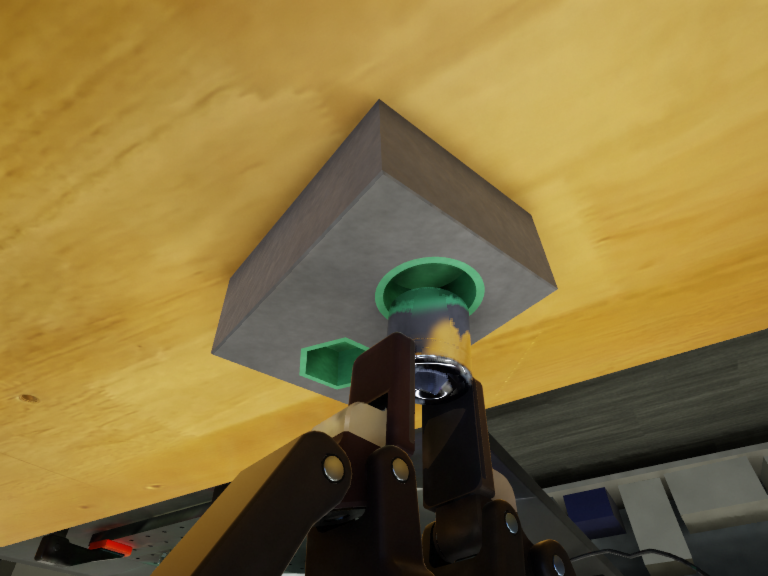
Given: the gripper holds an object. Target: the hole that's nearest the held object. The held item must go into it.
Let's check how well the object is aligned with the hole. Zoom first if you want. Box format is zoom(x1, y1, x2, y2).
zoom(280, 240, 490, 450)
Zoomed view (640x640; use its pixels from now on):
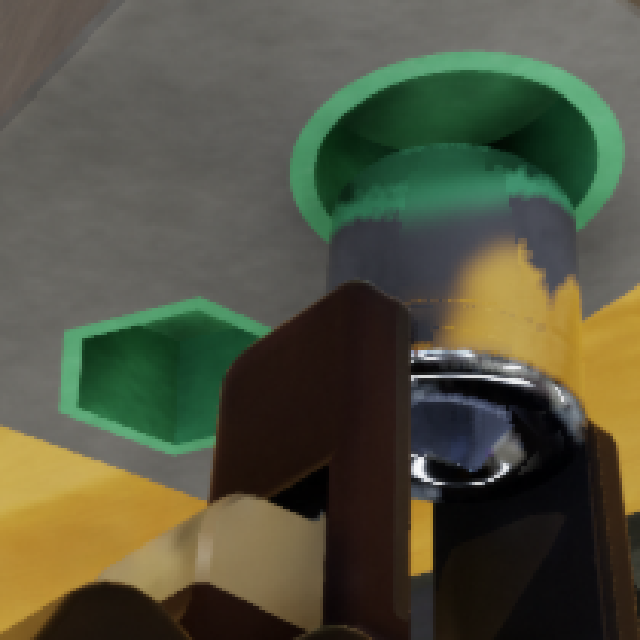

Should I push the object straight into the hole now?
No. Swing the object's rear end 6 deg right, pivoting on its leading end. Move the object 7 mm toward the camera. Then slide it straight in.

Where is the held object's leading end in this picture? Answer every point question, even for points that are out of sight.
(453, 224)

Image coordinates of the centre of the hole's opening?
(455, 171)

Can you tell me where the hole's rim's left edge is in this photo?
(315, 187)

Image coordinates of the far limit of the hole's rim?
(465, 258)

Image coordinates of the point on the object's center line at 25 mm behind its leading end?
(449, 414)

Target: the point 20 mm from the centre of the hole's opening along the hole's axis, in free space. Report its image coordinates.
(473, 321)

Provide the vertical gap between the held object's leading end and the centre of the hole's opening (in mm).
1 mm

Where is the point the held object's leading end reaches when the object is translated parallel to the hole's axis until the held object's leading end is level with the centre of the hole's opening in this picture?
(451, 214)

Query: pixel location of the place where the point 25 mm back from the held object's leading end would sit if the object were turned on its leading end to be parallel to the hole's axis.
(474, 416)
